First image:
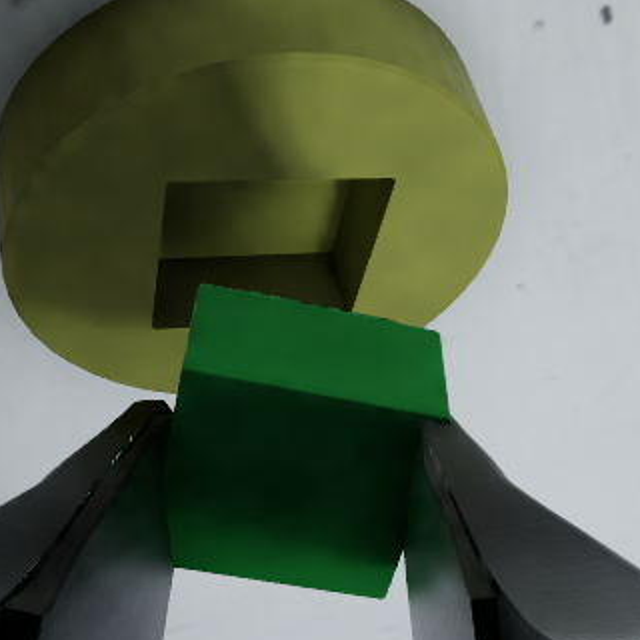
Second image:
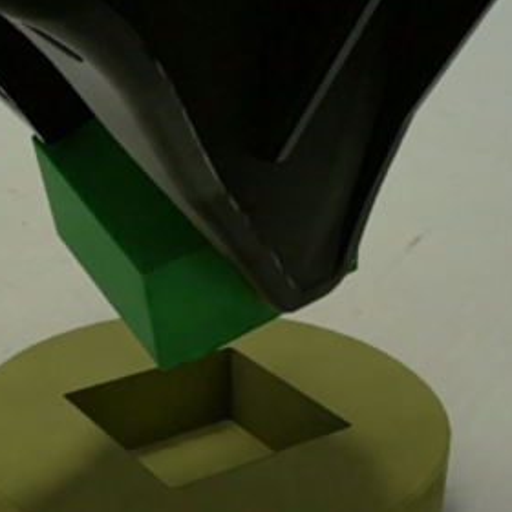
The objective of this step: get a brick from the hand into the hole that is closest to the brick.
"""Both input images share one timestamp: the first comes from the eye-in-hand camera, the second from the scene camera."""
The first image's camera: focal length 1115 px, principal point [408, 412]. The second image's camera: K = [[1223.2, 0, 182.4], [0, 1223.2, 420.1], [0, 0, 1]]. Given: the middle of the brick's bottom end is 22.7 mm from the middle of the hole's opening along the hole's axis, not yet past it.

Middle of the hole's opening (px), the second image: [204, 409]
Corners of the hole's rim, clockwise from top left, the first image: [166, 181], [396, 178], [350, 317], [151, 329]
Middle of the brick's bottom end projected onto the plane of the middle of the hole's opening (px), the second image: [205, 410]
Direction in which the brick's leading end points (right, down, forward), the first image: [-0.04, -0.61, 0.79]
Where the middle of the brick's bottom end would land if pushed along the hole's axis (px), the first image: [267, 257]
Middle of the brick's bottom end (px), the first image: [299, 381]
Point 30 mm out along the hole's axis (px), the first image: [311, 424]
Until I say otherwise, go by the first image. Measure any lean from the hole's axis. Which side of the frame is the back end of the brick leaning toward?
Left
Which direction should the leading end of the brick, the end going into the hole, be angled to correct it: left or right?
left
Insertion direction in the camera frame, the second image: [0.00, 0.87, 0.49]
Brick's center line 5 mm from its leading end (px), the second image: [203, 250]
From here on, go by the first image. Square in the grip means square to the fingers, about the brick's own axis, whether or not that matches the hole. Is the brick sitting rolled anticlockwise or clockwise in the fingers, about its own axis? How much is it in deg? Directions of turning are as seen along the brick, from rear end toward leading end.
13° clockwise
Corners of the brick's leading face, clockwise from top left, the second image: [86, 260], [236, 186], [333, 290], [173, 374]
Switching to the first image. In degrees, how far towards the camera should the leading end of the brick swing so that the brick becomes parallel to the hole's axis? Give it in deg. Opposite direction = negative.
23
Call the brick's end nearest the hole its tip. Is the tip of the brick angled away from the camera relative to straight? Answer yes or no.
yes
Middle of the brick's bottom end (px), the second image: [206, 274]
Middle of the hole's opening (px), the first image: [268, 257]
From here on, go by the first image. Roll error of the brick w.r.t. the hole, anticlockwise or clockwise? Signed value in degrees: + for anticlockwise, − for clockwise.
-4
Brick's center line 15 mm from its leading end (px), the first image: [295, 449]
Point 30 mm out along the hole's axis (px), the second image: [206, 227]
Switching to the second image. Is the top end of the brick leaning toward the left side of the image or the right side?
Left side
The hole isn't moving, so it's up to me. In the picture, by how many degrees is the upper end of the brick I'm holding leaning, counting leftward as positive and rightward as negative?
6°
